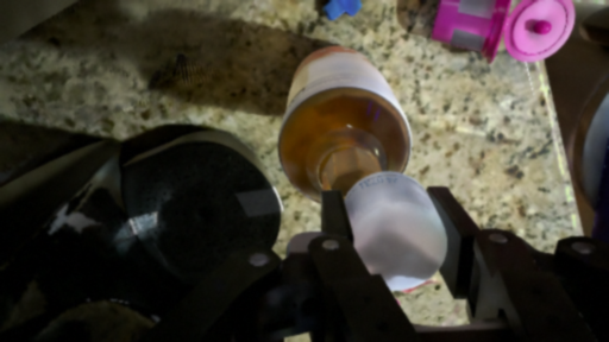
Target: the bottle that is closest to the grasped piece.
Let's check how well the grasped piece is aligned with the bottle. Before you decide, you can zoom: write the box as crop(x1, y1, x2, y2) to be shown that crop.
crop(290, 90, 460, 260)
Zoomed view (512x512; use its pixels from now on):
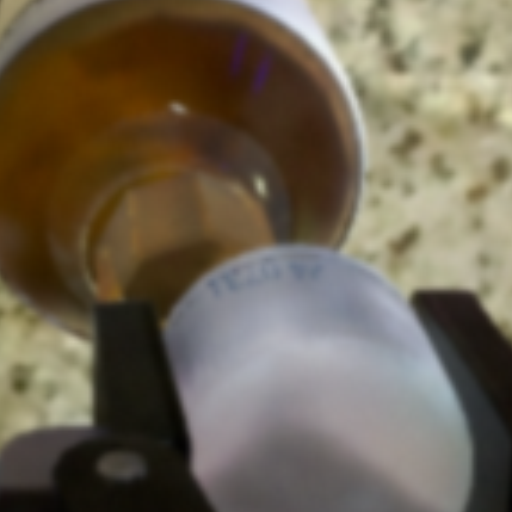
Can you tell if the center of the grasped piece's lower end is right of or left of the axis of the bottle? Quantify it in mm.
9.1 mm right
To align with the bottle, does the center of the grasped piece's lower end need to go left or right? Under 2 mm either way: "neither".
Left
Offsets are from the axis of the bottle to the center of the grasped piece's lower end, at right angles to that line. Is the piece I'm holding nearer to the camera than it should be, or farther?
It's nearer than it should be.
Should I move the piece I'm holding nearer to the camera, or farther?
I should move it farther.
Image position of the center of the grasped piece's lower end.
(289, 370)
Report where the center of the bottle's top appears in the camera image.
(199, 322)
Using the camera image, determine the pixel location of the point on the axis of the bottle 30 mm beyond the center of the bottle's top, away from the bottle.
(220, 439)
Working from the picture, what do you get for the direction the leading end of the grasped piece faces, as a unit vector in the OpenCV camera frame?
[0.04, -0.36, 0.93]
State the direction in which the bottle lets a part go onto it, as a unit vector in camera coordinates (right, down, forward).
[0.03, -0.37, 0.93]
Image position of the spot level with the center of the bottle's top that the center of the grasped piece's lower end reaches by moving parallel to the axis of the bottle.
(267, 294)
